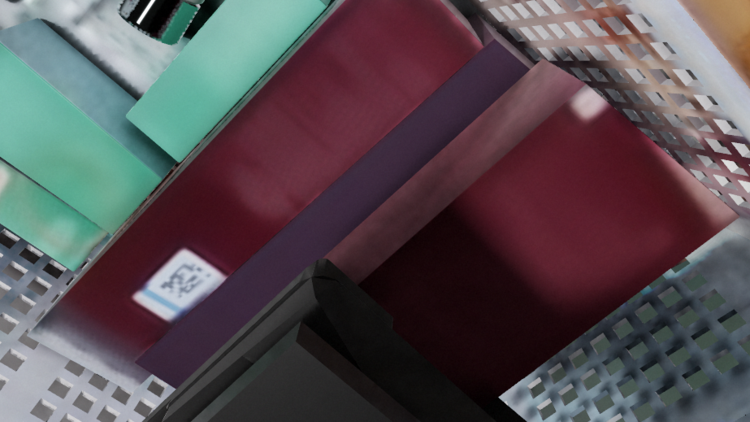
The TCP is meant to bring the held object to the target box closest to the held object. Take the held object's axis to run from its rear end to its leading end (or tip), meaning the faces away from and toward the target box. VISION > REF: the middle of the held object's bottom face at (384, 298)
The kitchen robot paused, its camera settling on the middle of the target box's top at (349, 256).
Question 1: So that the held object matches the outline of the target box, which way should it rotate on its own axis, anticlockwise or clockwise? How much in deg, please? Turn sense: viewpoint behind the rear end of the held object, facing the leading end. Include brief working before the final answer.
Across its leading end, its midline runs from (331, 249) to (434, 344)
Matched to the target box, that would run from (332, 249) to (433, 344)
So it's rolled about 1° anticlockwise
=> 1° clockwise

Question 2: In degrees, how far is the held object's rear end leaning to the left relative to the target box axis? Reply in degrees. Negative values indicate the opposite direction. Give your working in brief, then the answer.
Leading end at (384, 298)
10 mm back along its center line: (383, 311)
If it were straight, that would be at (384, 314)
The difference has a component of 1.2 px to the left
At about 2.74 px/mm, that's 1.2 / 2.74 = 0.4 mm
Its rear end leans asin(0.4 / 10) = 2° that way, so its leading end points to the right
=> 2

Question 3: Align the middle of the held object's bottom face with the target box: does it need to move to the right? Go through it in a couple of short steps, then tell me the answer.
Leading end at (384, 298), target box at (349, 256)
Gap along the axis ≈ 25.5 mm
Pushed straight on, it lands at (384, 262)
Its miss has a component of 36.0 px to the right
Scale that way ≈ 2.4 px/mm
Offset = 36.0 / 2.4 = 15.0 mm
=> No

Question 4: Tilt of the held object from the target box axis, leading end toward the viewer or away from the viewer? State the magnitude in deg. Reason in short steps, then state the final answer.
Leading end at (384, 298)
10 mm back along its center line: (383, 311)
If it were straight, that would be at (384, 314)
The difference has a component of 2.6 px toward the viewer
At about 2.24 px/mm, that's 2.6 / 2.24 = 1.2 mm
Its rear end leans asin(1.2 / 10) = 7° that way, so its leading end points away from the viewer
=> 7° away

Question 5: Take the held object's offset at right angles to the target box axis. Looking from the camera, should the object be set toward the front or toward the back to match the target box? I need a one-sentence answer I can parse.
It should be set toward the front.

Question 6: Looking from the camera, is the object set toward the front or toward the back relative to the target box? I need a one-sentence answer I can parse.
It is set toward the back.

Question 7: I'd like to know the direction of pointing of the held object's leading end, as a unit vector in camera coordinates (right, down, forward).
[0.00, -0.32, 0.95]
